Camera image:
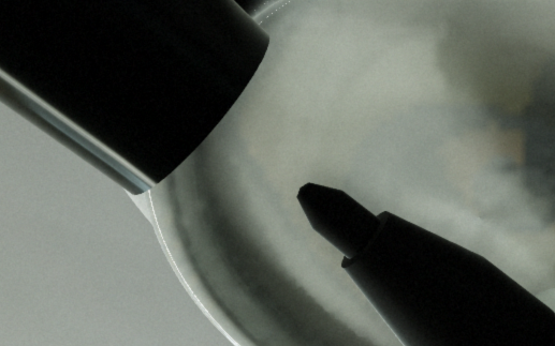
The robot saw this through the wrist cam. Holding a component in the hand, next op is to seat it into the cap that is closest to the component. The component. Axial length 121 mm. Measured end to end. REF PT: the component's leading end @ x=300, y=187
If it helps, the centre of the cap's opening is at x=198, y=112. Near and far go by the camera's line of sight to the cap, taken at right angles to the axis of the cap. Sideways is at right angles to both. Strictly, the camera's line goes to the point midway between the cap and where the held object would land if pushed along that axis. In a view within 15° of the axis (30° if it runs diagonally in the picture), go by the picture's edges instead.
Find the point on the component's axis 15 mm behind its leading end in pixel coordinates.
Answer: x=438, y=298
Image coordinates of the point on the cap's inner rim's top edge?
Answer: x=258, y=42
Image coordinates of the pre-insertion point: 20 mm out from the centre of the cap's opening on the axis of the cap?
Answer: x=394, y=273
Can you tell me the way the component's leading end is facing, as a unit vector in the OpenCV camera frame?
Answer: [-0.71, -0.58, -0.39]
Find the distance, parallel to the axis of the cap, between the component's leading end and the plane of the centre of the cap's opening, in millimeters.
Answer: 10.6 mm
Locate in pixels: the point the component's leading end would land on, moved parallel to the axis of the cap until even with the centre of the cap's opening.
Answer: x=195, y=100
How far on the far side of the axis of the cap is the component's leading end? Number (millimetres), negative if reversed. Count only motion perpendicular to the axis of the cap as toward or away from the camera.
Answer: +4.0
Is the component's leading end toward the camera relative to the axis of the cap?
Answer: No
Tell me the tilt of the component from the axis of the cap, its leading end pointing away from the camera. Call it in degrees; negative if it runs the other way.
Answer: +7
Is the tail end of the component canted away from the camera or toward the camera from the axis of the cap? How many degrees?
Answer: 7 degrees toward
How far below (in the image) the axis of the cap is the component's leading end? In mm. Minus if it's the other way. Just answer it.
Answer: -0.5
